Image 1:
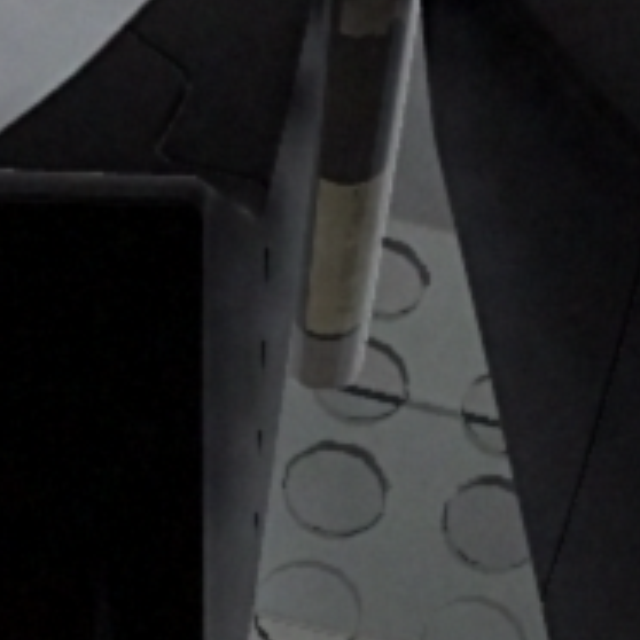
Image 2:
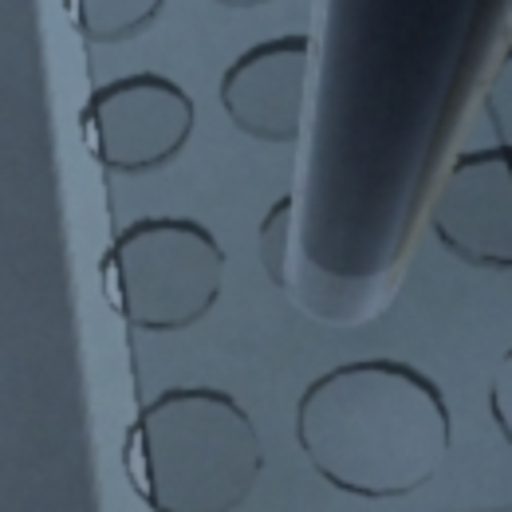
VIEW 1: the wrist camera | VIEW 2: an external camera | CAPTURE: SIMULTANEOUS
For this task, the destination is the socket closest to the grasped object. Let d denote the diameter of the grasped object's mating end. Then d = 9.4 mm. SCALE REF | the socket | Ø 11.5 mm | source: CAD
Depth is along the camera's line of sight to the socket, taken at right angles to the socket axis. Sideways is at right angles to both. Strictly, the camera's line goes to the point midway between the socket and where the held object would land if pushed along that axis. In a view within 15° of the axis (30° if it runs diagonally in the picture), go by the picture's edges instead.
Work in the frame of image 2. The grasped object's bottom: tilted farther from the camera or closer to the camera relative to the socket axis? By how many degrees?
6 deg farther

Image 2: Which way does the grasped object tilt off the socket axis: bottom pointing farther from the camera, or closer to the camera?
farther

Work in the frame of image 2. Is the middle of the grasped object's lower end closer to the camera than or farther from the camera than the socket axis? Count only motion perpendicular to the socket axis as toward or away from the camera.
closer

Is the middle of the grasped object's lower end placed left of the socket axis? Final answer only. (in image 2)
no

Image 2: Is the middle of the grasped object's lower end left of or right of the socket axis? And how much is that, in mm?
1.6 mm right

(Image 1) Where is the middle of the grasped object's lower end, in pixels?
(321, 360)

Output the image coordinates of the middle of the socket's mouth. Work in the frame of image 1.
(360, 376)

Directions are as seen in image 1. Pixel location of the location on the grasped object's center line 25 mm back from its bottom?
(335, 244)

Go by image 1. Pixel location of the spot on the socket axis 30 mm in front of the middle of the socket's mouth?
(418, 238)

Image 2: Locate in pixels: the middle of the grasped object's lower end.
(339, 276)

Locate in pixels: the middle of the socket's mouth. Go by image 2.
(324, 238)

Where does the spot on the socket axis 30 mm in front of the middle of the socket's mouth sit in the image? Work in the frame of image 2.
(334, 30)

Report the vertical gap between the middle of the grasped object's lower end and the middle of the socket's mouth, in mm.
1.9

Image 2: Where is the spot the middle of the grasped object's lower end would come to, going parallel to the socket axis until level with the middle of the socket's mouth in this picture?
(339, 285)

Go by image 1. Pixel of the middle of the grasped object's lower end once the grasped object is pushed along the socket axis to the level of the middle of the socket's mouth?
(319, 367)
